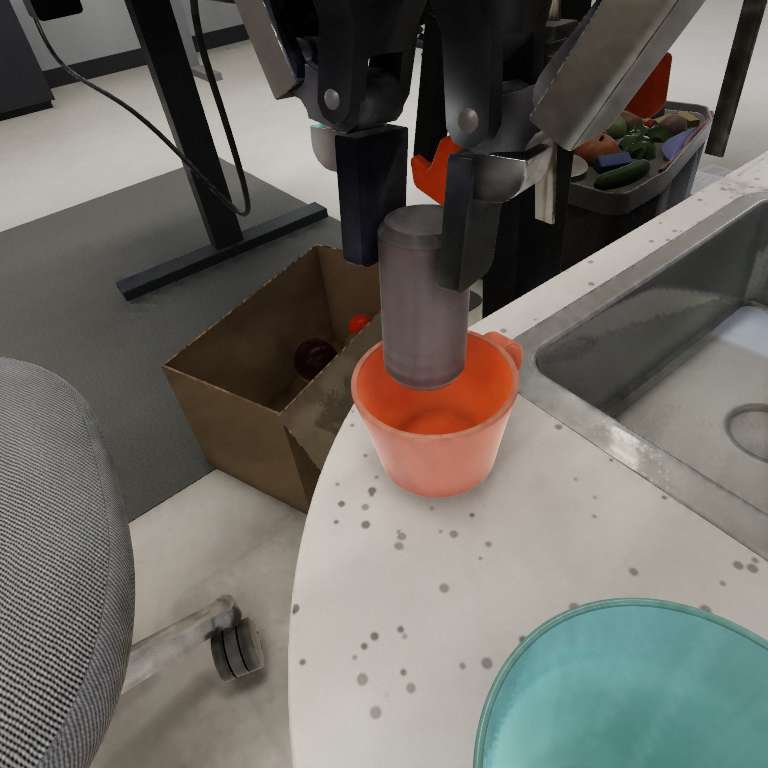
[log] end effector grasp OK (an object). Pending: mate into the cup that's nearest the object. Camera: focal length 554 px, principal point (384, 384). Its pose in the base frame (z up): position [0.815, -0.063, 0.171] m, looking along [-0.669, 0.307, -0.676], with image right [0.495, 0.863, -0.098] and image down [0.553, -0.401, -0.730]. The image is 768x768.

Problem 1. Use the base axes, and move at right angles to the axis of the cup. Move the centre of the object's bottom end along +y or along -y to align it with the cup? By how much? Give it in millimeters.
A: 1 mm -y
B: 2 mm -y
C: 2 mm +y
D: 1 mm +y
C
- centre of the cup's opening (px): (433, 376)
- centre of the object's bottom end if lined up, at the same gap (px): (433, 370)
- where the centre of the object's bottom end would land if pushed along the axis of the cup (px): (424, 375)
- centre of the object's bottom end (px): (424, 370)
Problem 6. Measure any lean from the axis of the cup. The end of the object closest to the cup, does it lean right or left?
It leans left.
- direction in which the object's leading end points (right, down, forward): [0.04, 0.79, 0.62]
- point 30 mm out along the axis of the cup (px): (429, 304)
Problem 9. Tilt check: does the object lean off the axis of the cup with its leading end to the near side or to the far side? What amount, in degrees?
near side, 5°
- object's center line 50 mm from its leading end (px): (425, 231)
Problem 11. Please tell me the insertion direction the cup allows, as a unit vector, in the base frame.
[0.00, 0.00, -1.00]
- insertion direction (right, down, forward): [0.10, 0.73, 0.68]
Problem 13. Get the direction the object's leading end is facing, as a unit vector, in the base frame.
[0.04, -0.09, -0.99]
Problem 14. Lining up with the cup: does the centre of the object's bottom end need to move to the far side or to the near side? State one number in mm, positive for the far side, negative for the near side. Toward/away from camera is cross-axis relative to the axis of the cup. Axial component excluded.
0
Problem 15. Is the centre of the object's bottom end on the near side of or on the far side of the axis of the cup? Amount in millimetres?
0 mm
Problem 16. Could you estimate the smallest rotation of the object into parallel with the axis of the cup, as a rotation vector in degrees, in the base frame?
[5, 2, 0]
